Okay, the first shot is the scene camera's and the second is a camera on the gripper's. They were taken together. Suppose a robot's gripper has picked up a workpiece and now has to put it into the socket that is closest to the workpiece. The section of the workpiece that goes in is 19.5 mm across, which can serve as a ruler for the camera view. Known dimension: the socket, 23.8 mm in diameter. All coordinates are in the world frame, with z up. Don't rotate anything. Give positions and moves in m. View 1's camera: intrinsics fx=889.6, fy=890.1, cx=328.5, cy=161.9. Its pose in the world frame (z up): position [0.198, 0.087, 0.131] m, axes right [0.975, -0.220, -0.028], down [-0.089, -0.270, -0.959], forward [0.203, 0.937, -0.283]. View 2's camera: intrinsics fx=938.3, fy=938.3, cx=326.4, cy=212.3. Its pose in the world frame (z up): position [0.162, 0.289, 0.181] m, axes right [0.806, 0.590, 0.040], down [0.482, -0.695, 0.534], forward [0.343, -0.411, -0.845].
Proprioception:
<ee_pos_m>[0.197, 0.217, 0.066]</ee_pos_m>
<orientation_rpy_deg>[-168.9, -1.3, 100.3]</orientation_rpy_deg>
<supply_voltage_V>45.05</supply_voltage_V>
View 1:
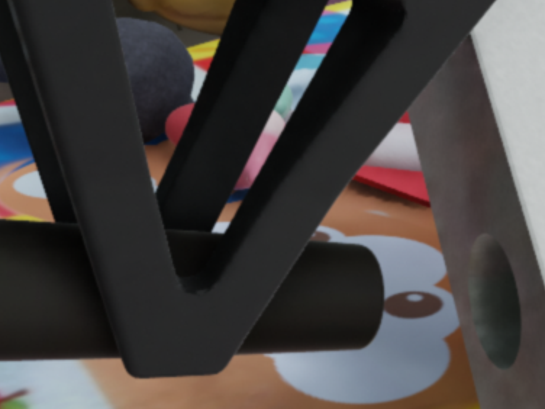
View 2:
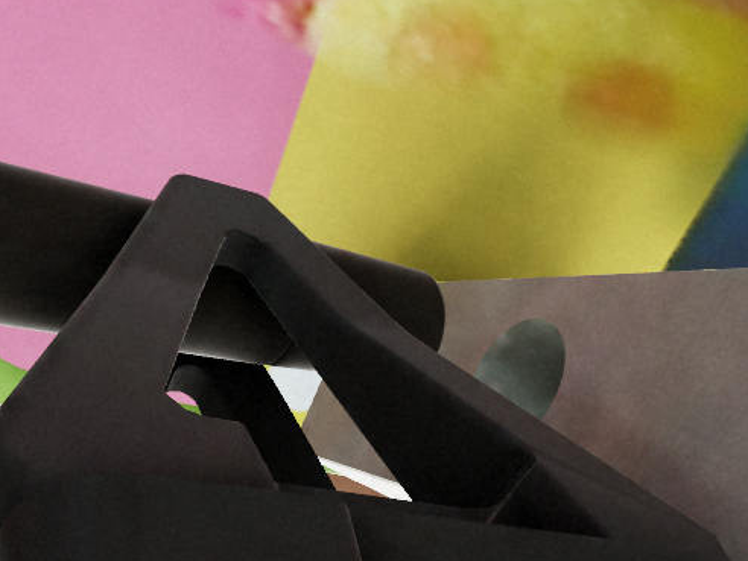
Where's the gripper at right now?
[0.197, 0.217, 0.066]
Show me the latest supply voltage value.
45.05 V
